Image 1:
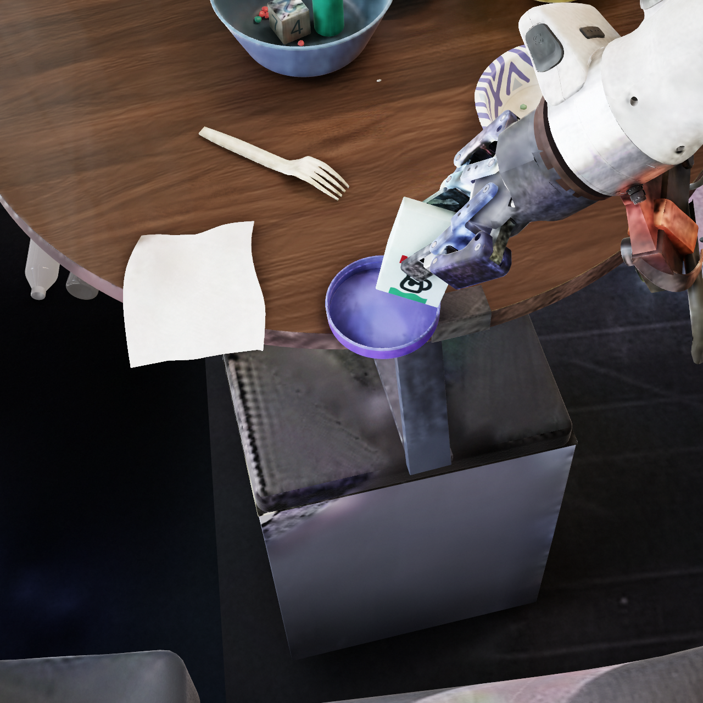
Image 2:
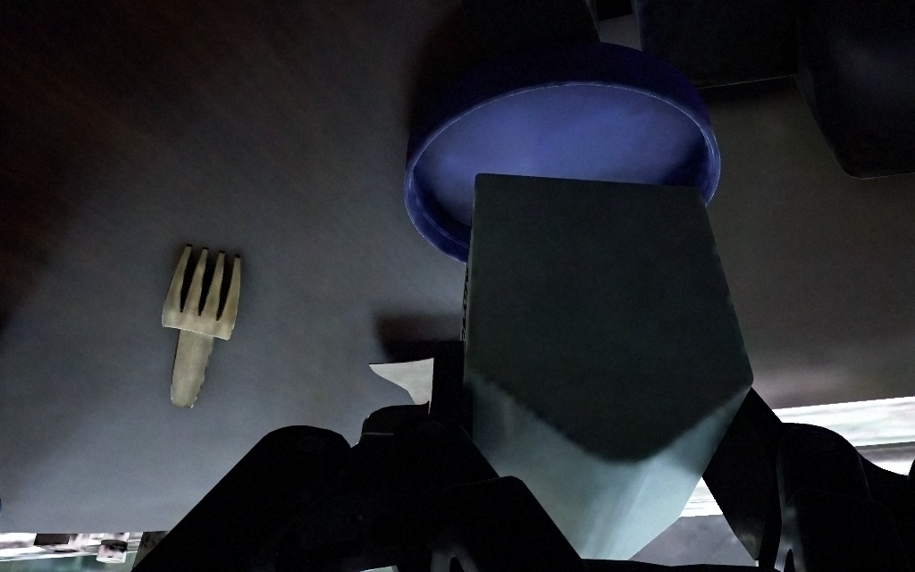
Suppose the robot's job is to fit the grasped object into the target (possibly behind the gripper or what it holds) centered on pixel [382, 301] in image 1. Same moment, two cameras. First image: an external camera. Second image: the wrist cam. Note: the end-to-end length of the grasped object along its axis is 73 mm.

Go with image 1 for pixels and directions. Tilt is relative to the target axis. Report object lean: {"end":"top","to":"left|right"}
{"end":"top","to":"right"}
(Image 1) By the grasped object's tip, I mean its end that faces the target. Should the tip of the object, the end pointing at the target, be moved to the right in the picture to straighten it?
Yes
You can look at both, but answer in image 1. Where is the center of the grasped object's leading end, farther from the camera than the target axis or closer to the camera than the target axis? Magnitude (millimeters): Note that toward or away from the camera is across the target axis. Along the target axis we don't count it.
1 mm closer
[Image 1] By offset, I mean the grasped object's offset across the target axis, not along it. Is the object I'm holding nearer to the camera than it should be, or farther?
It's nearer than it should be.
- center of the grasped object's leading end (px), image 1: (412, 273)
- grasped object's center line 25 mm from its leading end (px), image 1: (420, 254)
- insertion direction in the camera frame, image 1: [0.03, 0.54, 0.84]
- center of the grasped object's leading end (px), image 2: (569, 259)
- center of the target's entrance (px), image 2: (559, 194)
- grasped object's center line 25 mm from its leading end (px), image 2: (577, 336)
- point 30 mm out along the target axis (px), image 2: (566, 279)
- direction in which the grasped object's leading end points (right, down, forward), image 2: [0.03, -0.72, 0.70]
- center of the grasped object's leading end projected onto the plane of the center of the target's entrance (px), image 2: (558, 140)
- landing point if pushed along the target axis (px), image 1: (412, 302)
